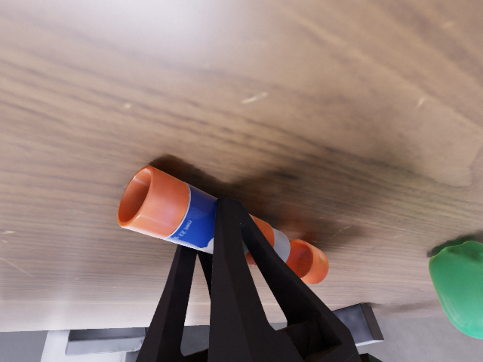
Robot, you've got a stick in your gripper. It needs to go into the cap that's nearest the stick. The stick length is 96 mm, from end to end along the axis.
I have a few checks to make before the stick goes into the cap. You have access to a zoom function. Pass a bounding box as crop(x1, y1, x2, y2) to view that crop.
crop(130, 150, 340, 360)
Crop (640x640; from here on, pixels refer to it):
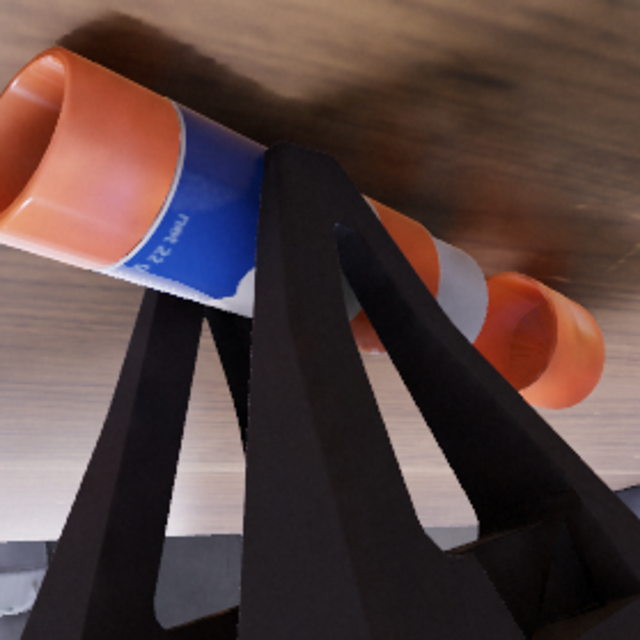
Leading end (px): (438, 304)
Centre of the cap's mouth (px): (502, 331)
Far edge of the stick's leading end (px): (397, 287)
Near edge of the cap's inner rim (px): (550, 351)
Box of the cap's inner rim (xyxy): [455, 275, 553, 389]
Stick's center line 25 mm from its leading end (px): (361, 273)
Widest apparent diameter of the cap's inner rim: 115 px
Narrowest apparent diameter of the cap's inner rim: 97 px
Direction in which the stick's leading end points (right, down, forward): [0.66, 0.40, 0.63]
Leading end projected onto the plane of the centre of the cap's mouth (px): (496, 328)
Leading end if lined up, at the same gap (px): (445, 307)
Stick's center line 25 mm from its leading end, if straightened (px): (363, 272)
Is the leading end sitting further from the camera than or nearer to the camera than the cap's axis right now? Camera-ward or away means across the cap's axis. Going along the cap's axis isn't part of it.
Further
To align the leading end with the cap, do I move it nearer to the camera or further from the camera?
Nearer
